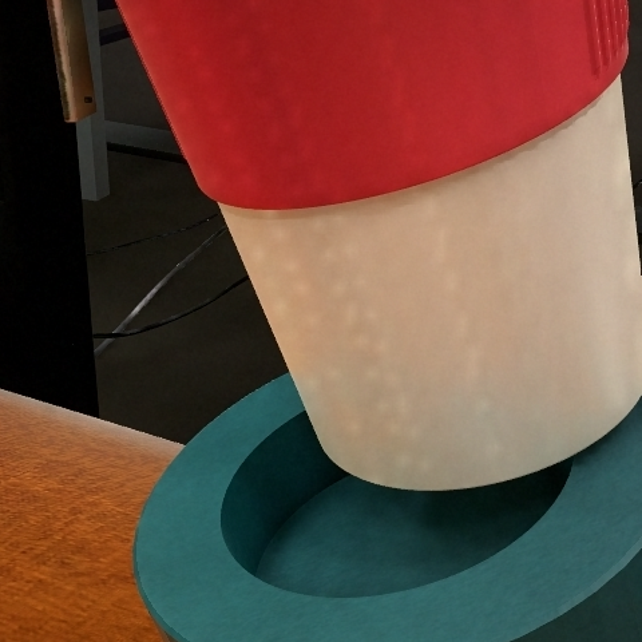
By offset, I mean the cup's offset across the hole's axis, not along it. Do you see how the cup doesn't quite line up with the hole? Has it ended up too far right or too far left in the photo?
It's ended up too far right.

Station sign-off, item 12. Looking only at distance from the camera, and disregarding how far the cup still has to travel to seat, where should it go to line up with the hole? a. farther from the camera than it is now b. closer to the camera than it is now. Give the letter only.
b

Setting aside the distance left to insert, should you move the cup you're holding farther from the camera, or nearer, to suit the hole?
Nearer

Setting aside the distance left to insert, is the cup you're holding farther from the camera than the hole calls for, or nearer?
Farther
